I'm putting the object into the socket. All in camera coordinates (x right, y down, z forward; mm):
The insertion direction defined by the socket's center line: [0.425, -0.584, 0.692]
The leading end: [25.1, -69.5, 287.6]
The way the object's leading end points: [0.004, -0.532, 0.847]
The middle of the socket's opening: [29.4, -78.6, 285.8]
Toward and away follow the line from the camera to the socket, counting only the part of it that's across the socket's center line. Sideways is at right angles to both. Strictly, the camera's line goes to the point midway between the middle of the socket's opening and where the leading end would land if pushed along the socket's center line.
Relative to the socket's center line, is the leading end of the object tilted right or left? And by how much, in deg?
Left, 15°

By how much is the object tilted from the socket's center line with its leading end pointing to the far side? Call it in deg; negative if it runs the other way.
21

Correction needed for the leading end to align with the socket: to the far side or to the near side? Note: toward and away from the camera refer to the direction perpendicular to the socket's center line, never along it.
Near side
